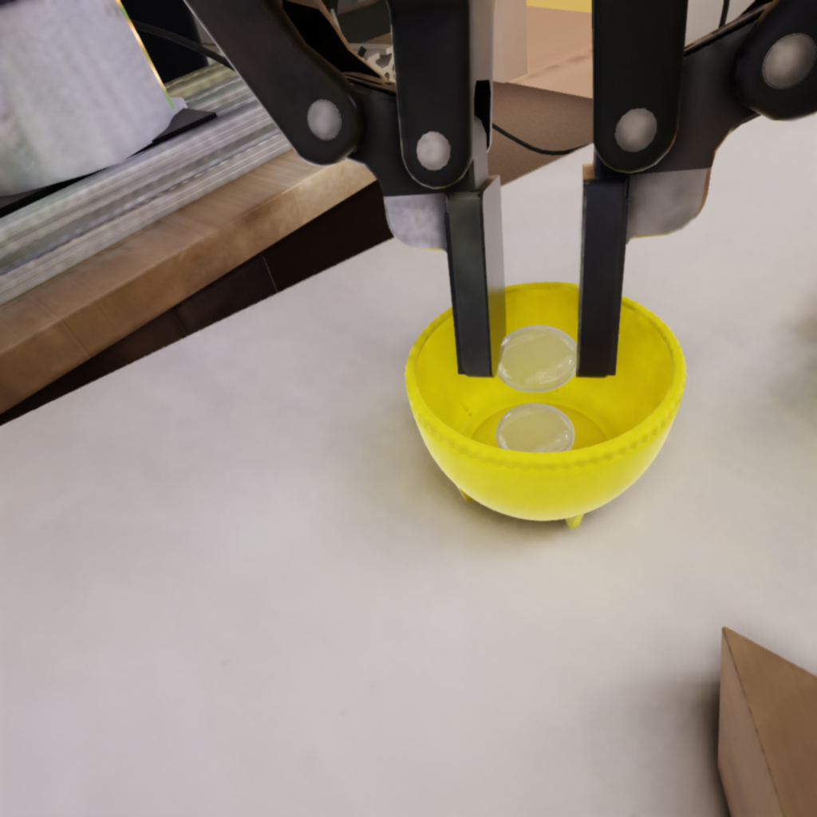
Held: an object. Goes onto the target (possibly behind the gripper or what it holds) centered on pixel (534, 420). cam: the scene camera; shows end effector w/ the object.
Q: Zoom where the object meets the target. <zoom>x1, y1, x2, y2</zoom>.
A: <zoom>450, 300, 630, 480</zoom>
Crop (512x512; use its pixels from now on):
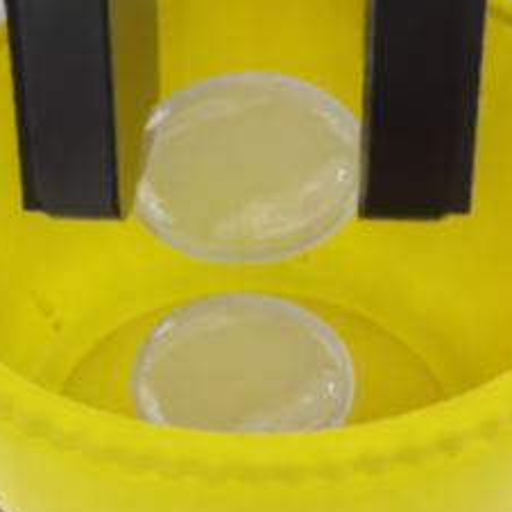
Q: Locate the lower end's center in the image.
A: (242, 190)
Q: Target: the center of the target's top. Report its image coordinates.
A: (239, 341)
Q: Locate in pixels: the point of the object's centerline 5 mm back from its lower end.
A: (242, 140)
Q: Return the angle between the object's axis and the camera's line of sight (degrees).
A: 49 deg
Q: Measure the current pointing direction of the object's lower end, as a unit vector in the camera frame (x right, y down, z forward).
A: [0.17, 0.71, 0.68]
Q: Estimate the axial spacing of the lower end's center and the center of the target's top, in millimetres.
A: 20 mm
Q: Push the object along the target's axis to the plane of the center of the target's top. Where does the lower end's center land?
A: (244, 355)
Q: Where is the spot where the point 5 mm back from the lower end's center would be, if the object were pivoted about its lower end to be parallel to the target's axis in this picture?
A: (242, 141)
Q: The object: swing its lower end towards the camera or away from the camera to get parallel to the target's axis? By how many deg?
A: away, 1 deg
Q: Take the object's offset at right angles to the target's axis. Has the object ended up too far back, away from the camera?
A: No
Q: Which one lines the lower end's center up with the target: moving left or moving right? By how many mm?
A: 0 mm
